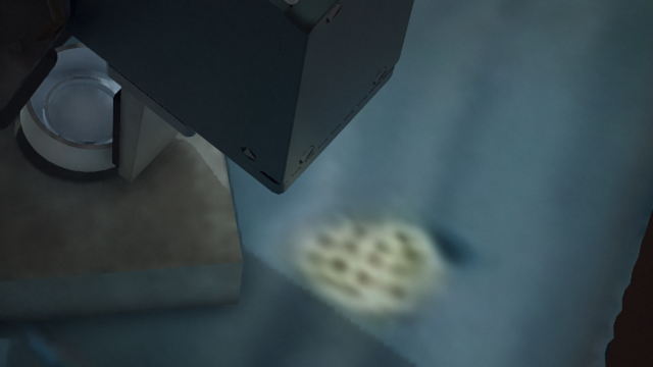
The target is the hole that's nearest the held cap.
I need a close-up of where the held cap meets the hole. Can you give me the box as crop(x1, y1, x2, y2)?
crop(0, 10, 260, 270)
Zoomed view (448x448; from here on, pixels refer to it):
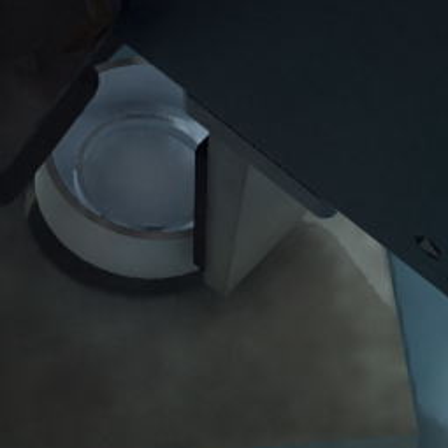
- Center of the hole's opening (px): (139, 206)
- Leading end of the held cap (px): (143, 189)
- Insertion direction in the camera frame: [-0.10, 0.60, 0.79]
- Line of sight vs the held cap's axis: 34 degrees
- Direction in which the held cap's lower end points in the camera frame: [-0.20, 0.52, 0.83]
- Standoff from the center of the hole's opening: 3.4 mm
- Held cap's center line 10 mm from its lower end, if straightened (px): (144, 149)
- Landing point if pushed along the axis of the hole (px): (142, 203)
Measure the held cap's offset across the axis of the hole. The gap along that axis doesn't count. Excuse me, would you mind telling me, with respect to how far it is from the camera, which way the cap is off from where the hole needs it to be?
Too far from the camera
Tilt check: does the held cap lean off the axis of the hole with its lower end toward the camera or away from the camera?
Away
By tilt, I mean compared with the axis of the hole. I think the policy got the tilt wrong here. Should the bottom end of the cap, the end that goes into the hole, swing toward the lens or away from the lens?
toward
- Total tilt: 8 degrees
